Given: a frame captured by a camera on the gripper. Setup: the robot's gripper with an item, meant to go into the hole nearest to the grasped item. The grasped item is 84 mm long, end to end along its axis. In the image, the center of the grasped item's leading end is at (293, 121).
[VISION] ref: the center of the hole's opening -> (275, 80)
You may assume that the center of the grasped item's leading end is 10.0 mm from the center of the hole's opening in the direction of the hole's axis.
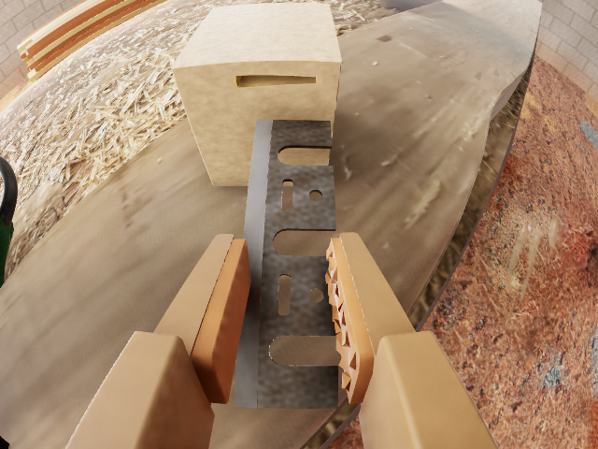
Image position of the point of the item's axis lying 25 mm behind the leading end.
(290, 185)
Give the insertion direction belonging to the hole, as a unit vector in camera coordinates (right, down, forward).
[0.01, -0.88, 0.48]
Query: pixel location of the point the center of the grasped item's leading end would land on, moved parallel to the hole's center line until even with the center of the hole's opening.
(293, 103)
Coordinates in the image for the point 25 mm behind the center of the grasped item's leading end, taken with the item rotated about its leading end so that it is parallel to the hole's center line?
(290, 180)
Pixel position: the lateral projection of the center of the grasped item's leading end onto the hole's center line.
(273, 97)
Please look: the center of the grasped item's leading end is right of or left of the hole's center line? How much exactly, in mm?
6.9 mm right
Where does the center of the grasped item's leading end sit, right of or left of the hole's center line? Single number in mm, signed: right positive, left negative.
6.9
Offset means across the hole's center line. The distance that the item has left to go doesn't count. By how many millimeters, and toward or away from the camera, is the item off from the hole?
9.3 mm away from the camera.
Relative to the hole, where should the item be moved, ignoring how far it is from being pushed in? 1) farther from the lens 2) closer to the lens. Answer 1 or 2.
2
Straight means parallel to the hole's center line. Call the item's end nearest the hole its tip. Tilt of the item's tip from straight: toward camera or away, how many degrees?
Toward, 6°
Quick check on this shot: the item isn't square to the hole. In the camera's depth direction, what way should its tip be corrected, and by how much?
Away from the camera, 6°
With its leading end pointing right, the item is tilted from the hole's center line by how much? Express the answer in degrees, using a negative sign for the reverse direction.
-1
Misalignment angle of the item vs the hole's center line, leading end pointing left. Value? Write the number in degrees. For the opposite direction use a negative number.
1
